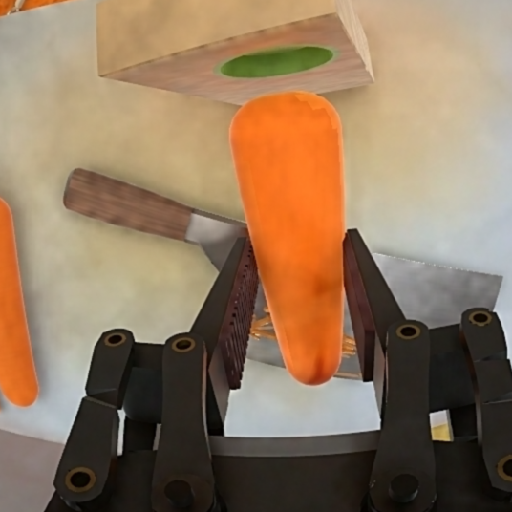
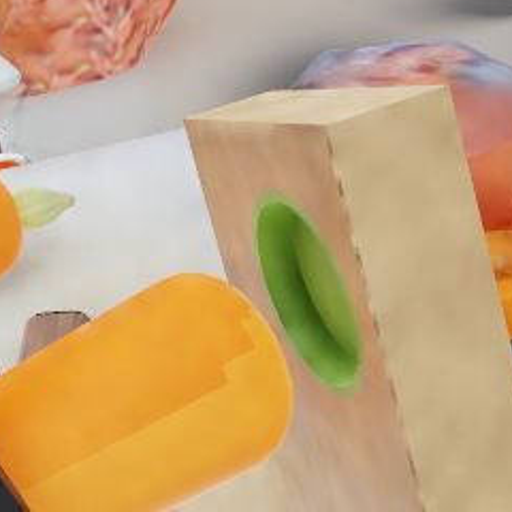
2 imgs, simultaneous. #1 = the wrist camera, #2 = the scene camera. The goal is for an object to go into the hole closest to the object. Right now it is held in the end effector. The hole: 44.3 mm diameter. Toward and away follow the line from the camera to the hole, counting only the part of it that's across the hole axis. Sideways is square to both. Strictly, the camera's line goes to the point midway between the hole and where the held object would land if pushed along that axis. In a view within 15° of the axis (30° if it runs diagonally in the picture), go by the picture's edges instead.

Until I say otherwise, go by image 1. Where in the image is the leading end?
x=280, y=92
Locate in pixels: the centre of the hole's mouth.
x=276, y=63
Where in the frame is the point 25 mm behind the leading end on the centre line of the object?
x=288, y=153
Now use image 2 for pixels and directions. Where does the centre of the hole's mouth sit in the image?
x=302, y=292
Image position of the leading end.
x=268, y=338
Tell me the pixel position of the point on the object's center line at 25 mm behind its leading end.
x=173, y=389
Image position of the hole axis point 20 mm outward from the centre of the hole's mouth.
x=225, y=322
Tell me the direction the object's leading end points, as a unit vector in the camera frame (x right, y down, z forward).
[0.89, -0.41, 0.19]
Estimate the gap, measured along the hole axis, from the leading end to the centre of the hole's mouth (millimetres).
10.1
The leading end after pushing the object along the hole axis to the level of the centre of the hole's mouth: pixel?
x=306, y=323
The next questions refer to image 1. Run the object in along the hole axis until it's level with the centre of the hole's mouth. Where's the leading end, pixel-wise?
x=277, y=68
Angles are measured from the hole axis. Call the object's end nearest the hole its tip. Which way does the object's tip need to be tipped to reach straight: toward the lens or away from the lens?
Away from the lens, by 8°.
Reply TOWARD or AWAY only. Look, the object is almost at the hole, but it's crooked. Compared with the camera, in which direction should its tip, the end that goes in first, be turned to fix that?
AWAY
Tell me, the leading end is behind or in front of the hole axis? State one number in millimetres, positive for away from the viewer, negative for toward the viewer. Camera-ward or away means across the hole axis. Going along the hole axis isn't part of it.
8.7
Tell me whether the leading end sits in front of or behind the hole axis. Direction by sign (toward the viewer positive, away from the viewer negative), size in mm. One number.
-8.7
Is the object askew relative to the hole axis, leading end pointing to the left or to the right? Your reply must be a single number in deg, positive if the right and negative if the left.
1
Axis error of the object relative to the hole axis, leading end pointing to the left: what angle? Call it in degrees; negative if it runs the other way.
-1
